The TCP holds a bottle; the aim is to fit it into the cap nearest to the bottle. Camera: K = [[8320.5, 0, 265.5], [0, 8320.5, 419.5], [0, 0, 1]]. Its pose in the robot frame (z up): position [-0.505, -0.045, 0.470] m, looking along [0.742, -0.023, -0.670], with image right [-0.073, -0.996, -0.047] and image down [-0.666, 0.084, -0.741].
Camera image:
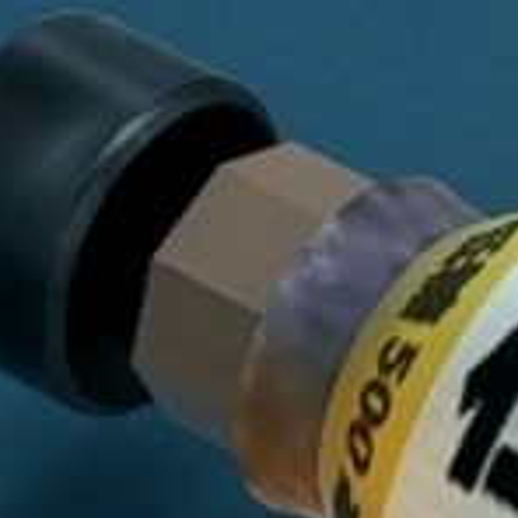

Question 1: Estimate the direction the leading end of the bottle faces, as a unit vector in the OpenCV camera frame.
[-0.76, -0.40, 0.50]

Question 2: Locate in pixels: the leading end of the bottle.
(229, 280)

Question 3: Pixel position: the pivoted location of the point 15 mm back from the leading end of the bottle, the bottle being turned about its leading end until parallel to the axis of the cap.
(373, 354)

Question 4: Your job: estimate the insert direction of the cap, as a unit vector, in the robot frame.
[0.70, 0.72, 0.00]

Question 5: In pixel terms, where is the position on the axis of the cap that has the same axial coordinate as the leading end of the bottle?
(216, 278)

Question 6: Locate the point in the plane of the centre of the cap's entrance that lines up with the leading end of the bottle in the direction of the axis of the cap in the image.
(185, 257)

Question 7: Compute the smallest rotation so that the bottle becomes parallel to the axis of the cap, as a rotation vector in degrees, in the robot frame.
[0, 0, 0]

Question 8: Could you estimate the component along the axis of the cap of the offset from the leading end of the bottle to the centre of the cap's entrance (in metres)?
0.0047

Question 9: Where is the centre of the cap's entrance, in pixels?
(171, 255)

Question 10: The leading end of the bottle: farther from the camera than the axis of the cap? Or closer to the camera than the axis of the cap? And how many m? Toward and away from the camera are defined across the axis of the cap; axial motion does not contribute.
0.0021 m farther

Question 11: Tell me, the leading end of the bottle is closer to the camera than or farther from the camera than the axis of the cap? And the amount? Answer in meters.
0.0021 m farther

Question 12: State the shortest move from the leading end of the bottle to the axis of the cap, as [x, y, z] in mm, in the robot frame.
[-1.2, 1.1, 1.3]

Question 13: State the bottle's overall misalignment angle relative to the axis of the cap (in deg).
0.1
